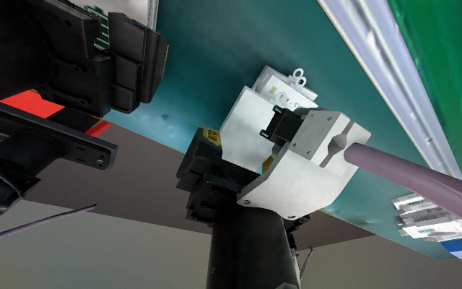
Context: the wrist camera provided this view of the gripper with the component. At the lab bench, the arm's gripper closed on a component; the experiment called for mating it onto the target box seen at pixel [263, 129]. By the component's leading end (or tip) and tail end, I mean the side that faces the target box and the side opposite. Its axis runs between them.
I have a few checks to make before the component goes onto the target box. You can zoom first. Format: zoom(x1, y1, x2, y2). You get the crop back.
zoom(120, 0, 340, 220)
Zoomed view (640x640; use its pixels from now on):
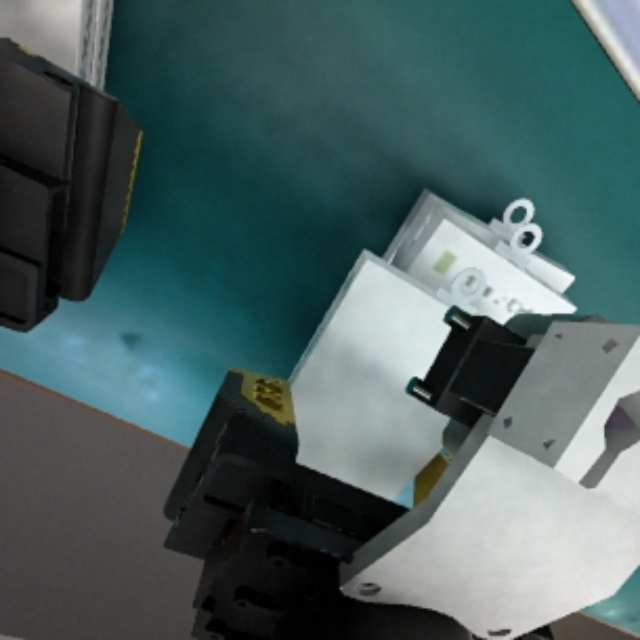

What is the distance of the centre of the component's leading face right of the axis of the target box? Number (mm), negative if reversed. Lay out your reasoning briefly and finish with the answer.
Leading end at (359, 415), target box at (417, 378)
Gap along the axis ≈ 21.3 mm
Pushed straight on, it lands at (356, 387)
Its miss has a component of 61.4 px left
Scale that way ≈ 1.96 px/mm
Offset = 61.4 / 1.96 = 31.3 mm
Answer: -31.3

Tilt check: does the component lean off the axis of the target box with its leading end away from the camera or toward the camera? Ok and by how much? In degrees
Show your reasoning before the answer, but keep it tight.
If it were straight, the component would be seen about 43° from end-on
It's seen about 37° from end-on
Its tail end leans 43 - 37 = 6° toward the camera, so its leading end points away from the camera
Answer: 6° away

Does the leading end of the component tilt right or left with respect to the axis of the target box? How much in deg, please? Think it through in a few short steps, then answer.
Leading end at (359, 415)
10 mm back along its center line: (361, 428)
If it were straight, that would be at (361, 429)
The difference has a component of 0.3 px right
At about 2.15 px/mm, that's 0.3 / 2.15 = 0.1 mm
Its tail end leans asin(0.1 / 10) = 1° that way, so its leading end points left
Answer: 1° left
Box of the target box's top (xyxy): [290, 216, 579, 474]
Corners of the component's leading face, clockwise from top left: (363, 248), (519, 340), (356, 518), (234, 473)
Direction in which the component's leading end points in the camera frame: [0.00, -0.61, 0.79]
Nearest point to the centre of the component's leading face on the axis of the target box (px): (425, 405)
